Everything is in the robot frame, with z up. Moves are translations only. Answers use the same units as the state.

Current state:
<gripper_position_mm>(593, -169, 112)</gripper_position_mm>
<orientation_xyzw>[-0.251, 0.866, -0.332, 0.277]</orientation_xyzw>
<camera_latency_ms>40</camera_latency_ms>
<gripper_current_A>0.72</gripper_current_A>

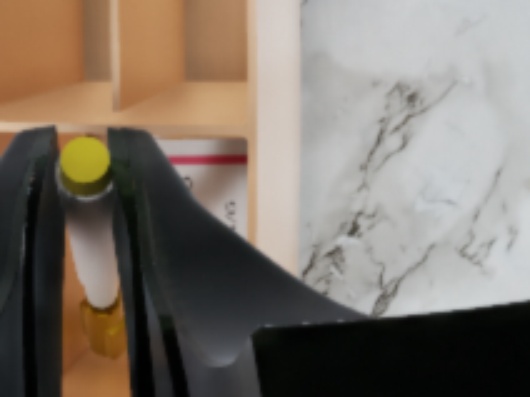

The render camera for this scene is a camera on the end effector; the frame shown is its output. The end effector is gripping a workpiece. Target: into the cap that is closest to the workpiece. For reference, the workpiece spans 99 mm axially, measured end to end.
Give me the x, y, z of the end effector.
(593, -169, 112)
